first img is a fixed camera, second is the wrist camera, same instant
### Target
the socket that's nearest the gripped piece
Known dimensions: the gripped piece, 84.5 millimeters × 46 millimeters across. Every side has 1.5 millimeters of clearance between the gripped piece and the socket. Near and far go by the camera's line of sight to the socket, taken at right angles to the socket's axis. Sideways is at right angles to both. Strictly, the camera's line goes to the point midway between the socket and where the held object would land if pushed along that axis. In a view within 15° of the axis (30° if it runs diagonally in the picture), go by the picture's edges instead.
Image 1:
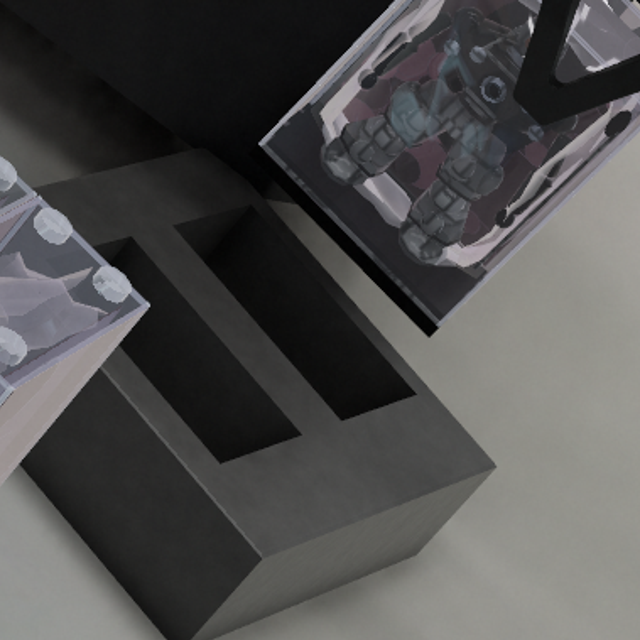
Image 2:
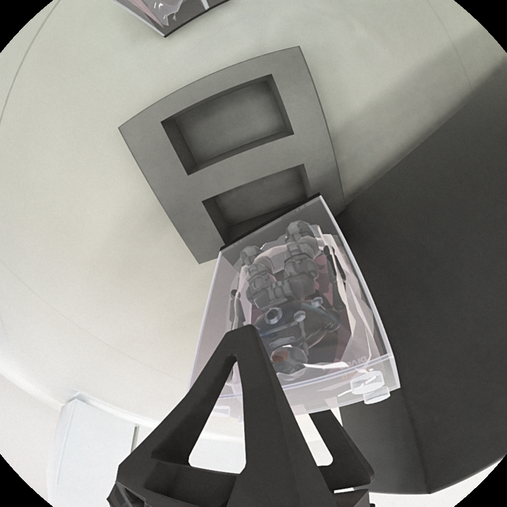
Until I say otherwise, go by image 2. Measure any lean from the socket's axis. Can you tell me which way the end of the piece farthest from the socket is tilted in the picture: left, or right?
Left
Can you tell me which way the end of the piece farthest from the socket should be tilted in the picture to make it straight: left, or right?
Right
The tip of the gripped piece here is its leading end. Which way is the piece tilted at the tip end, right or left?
Right
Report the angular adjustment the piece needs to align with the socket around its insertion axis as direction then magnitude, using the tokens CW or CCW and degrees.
CW 13
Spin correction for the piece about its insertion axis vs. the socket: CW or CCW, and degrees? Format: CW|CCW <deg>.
CW 13
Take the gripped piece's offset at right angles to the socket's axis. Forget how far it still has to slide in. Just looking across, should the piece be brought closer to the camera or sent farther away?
closer
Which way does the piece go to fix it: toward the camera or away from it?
Toward the camera, 18.6 mm.
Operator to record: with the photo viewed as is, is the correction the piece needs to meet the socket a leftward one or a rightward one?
Leftward
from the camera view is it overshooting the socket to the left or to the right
to the right
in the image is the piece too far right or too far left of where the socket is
too far right
